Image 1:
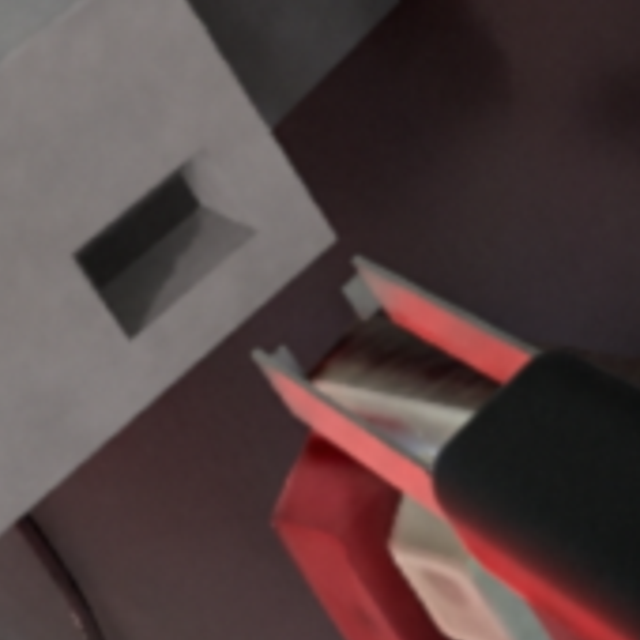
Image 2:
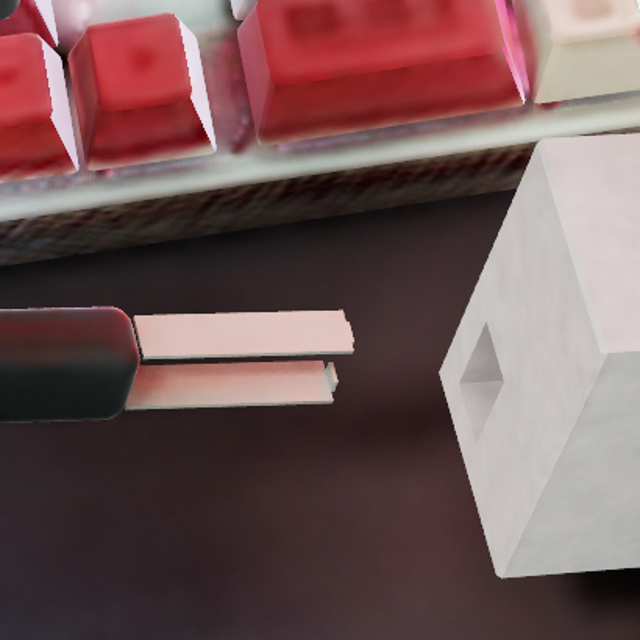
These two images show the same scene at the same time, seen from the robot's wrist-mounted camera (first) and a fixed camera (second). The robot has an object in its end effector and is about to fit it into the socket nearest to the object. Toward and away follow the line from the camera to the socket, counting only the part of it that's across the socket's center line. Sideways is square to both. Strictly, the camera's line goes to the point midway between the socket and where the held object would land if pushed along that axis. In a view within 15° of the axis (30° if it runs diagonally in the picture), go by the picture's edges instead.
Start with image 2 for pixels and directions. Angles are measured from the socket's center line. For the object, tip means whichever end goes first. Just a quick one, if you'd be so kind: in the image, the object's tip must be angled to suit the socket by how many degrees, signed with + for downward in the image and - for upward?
-2.0°
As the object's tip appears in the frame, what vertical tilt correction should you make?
Tip tilted up
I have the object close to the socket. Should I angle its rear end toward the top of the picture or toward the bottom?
Bottom
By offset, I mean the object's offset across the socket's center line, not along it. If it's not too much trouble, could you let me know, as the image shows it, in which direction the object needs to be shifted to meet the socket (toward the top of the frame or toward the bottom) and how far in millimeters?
Toward the bottom of the frame, 4 mm
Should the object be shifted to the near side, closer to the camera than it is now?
Yes
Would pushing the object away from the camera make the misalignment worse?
Yes
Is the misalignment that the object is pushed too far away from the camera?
Yes
